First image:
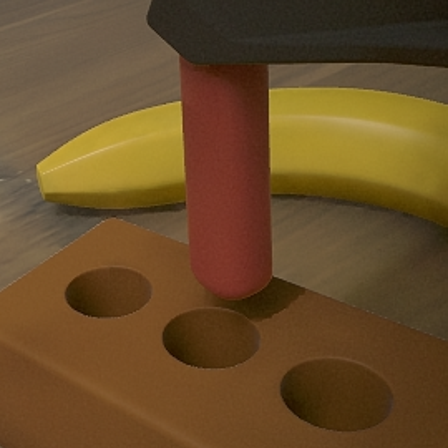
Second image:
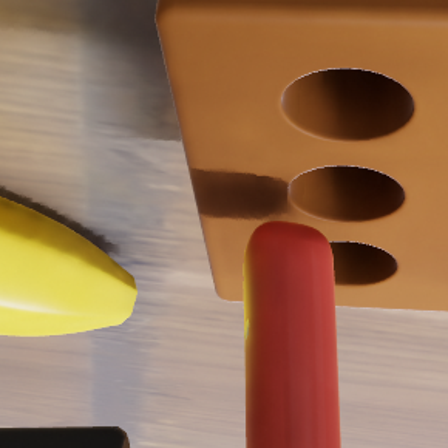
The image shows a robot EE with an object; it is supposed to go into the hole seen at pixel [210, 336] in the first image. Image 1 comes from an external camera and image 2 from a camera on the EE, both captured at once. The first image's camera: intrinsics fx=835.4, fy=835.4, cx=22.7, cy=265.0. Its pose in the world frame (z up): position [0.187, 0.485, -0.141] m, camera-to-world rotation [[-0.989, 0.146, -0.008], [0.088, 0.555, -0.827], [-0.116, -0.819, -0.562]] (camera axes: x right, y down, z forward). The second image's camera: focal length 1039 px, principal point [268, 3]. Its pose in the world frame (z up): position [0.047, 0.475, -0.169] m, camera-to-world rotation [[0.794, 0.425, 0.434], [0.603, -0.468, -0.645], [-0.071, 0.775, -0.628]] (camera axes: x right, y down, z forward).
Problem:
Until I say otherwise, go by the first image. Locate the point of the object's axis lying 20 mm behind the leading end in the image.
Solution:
[234, 208]

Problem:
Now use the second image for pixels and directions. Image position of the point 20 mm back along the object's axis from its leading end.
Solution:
[280, 343]

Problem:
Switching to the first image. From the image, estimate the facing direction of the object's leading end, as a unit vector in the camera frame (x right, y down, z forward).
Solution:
[0.11, 0.81, 0.58]

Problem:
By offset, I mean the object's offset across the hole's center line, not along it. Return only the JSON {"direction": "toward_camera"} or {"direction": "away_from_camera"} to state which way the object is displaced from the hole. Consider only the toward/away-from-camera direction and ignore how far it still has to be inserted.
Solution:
{"direction": "away_from_camera"}

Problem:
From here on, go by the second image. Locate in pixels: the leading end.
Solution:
[287, 229]

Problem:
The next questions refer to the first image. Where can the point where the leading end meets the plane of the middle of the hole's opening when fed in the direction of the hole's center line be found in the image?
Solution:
[230, 310]

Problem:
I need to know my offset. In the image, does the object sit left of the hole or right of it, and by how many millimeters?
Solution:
Right of it, 3.9 mm

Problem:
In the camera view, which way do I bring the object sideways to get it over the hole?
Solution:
To the left

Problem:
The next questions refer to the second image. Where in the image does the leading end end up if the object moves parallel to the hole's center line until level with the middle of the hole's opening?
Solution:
[289, 197]

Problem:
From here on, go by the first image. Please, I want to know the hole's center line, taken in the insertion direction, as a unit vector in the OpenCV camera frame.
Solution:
[0.12, 0.82, 0.56]

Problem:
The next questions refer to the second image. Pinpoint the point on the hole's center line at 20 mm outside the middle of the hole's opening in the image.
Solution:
[342, 306]

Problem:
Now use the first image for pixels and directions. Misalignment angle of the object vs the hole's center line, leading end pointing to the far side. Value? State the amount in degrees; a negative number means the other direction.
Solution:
+1

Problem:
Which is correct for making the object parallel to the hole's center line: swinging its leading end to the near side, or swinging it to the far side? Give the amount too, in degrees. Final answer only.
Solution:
1° to the near side

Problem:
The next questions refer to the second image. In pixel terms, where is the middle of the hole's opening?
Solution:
[345, 195]

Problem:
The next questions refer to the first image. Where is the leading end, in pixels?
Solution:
[231, 287]
